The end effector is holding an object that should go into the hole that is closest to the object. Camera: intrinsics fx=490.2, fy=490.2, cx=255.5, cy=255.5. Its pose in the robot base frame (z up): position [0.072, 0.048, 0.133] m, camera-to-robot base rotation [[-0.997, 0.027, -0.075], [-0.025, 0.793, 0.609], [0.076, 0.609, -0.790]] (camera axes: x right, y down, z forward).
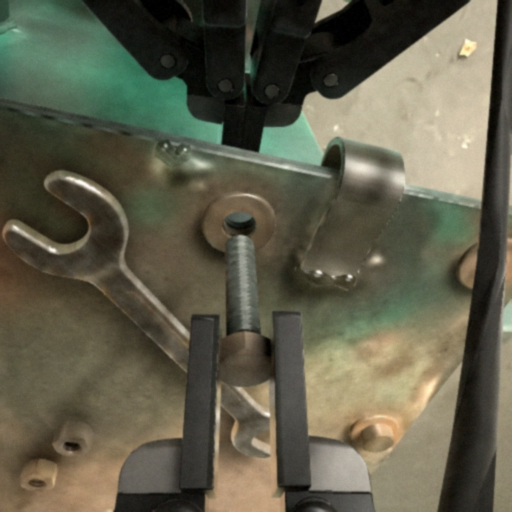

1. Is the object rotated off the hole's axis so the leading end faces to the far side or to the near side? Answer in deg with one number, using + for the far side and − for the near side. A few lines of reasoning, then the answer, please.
If it were straight, the object would be seen about 36° from end-on
It's seen about 41° from end-on
Its back end leans 41 - 36 = 5° to the far side, so its leading end points to the near side
So: -5
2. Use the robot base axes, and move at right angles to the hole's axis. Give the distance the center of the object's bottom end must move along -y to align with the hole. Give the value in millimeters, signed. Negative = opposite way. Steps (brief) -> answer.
Move right ≈ 0.4 mm, along [-1.00, -0.07, 0.00]
Move to the far side ≈ -1.8 mm, along [-0.07, 1.00, 0.00]
y: 0.4 × -0.07 + -1.8 × 1.0 = -1.8 mm
So: 1.8
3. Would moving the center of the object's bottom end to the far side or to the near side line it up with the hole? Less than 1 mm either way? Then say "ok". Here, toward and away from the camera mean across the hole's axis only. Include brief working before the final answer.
Leading end at (239, 244), hole at (239, 226)
Gap along the axis ≈ 7.5 mm
Pushed straight in, it lands at (238, 230)
Its miss has a component of 4.6 px to the far side
Scale that way ≈ 2.56 px/mm
Offset = 4.6 / 2.56 = 1.8 mm
So: Near side
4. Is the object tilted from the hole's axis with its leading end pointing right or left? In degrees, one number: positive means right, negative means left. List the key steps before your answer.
Leading end at (239, 244)
30 mm back along its center line: (242, 318)
If it were straight, that would be at (245, 311)
The difference has a component of 2.9 px left
At about 3.77 px/mm, that's 2.9 / 3.77 = 0.8 mm
Its back end leans asin(0.8 / 30) = 2° that way, so its leading end points right
So: 2
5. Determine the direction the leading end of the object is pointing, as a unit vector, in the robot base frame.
[-0.02, -0.09, -1.00]
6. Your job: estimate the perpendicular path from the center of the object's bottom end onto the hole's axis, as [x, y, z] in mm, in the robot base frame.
[-0.2, -1.8, 0.0]
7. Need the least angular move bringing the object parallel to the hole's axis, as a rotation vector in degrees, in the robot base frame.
[5, -1, 0]
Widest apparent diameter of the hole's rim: 35 px
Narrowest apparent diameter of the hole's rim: 29 px
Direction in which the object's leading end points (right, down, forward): [-0.05, -0.68, 0.73]
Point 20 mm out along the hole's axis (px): (242, 265)
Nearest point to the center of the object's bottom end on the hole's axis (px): (240, 239)
